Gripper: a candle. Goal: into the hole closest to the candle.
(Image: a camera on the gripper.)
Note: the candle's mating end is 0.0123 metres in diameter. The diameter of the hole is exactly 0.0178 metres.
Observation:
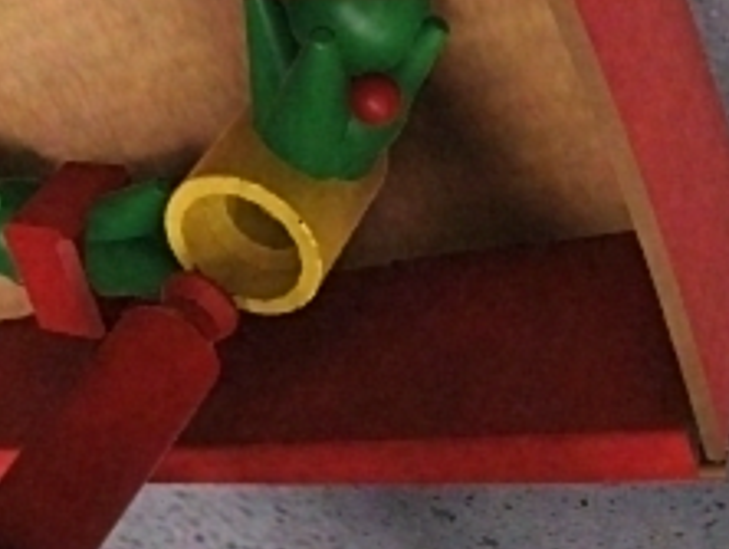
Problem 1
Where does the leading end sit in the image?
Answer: (205, 297)
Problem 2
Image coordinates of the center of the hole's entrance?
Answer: (240, 248)
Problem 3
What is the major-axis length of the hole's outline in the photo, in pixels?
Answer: 134
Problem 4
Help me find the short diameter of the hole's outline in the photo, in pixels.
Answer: 89
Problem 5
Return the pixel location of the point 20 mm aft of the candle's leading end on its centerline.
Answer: (133, 398)
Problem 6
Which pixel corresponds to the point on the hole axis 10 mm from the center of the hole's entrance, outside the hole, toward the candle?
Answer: (208, 293)
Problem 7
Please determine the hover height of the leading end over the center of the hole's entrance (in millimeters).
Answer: 1.2
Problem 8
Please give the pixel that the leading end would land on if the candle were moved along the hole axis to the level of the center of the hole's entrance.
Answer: (209, 292)
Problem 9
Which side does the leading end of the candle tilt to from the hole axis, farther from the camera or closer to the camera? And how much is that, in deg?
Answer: 8 degrees closer
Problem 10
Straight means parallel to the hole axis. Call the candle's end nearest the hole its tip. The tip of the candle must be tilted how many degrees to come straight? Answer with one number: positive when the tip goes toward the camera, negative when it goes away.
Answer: -8°
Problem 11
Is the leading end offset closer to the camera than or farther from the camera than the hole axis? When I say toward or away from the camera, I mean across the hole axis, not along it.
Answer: Farther
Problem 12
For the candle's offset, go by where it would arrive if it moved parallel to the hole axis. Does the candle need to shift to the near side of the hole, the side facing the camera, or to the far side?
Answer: near
